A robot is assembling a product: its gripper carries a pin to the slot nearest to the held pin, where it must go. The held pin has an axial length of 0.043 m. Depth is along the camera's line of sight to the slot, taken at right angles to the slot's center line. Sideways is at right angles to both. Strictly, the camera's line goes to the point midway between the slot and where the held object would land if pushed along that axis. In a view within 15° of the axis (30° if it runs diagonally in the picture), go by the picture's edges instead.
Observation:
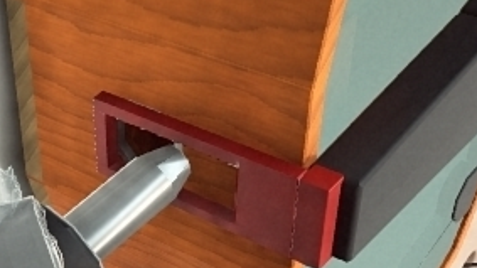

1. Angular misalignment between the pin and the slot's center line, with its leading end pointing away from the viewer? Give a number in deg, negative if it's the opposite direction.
-17.8
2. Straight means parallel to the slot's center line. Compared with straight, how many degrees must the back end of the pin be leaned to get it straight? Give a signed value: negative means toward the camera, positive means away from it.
-17.8°
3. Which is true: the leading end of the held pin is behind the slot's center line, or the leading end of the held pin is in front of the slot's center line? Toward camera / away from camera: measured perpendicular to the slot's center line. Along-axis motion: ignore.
In front
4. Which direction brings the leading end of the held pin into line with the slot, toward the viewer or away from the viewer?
Away
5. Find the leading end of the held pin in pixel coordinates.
(179, 157)
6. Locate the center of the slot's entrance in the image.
(169, 167)
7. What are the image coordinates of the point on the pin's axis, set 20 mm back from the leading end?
(78, 241)
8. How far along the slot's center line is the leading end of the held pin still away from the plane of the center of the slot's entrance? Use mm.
8.5 mm
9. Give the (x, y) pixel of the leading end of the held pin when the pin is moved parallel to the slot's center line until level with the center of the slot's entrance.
(212, 129)
